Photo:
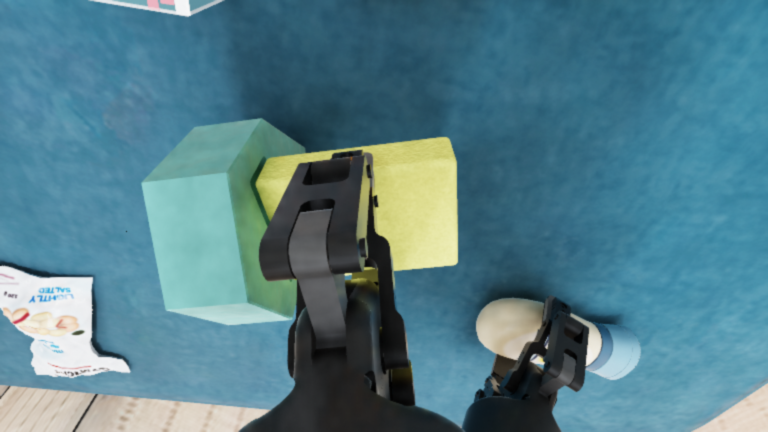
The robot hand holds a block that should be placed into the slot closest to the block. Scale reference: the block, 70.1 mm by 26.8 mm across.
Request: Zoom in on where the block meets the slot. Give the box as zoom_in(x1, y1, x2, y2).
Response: zoom_in(130, 60, 490, 420)
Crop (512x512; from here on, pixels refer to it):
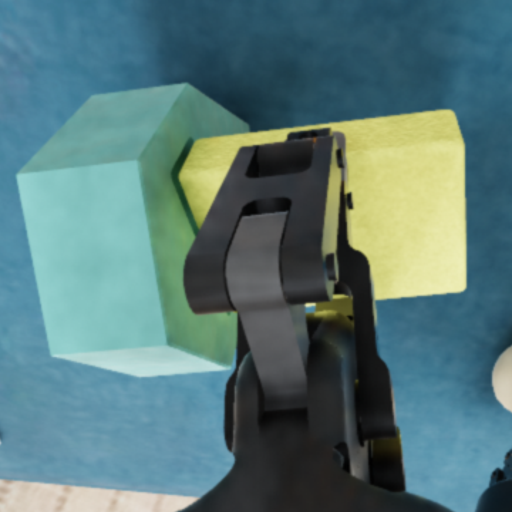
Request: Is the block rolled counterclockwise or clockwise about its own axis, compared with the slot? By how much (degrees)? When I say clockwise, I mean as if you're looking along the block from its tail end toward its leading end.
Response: 0°
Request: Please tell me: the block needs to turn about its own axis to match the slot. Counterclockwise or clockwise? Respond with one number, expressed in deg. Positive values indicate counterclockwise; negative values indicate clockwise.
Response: 0
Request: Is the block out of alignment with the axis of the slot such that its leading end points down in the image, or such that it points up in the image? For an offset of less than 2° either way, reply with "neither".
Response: neither
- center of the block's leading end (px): x=212, y=231
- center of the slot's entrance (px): x=210, y=230
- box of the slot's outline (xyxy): [169, 133, 241, 318]
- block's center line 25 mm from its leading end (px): x=274, y=224
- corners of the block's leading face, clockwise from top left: x=193, y=138, x=241, y=272, x=230, y=315, x=174, y=175
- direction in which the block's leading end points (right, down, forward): [-0.99, 0.10, 0.07]
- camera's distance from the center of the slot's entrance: 22.5 cm
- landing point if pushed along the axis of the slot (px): x=208, y=231
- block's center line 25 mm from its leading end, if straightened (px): x=274, y=224
